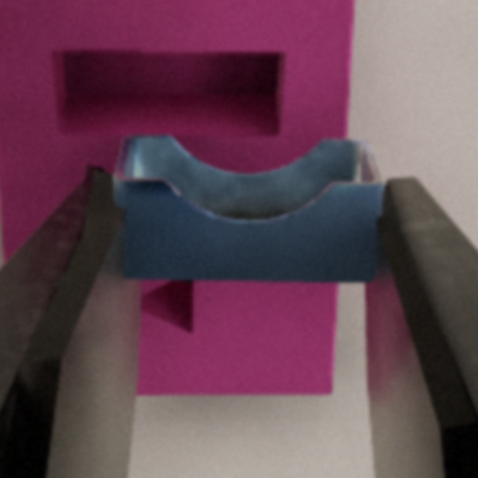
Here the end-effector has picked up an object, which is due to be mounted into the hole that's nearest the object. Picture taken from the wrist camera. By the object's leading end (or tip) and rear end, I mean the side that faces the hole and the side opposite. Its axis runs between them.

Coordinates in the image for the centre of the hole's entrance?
[169, 94]
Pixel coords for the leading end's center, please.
[245, 182]
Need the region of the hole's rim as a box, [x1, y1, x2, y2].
[51, 50, 286, 136]
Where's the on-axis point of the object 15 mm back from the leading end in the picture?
[247, 231]
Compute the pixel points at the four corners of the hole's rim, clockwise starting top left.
[51, 50], [286, 52], [283, 136], [55, 135]
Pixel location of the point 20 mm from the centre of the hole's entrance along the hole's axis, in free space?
[164, 195]
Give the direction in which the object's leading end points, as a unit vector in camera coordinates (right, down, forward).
[-0.04, -0.22, 0.97]
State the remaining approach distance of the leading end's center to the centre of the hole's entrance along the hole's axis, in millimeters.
18 mm
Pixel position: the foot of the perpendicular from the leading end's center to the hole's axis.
[165, 185]
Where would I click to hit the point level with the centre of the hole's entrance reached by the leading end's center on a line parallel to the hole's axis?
[242, 92]
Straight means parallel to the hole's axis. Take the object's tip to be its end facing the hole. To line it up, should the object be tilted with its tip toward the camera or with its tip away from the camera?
Tilt it 16° with its tip toward the camera.
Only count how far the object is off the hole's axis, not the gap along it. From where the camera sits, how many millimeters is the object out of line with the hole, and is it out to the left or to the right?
8 mm, to the right
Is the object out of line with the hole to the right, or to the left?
right
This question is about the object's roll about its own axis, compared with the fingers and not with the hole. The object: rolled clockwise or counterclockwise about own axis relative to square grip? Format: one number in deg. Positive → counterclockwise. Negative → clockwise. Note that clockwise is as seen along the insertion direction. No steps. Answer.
-1
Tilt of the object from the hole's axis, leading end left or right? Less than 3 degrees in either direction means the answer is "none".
none
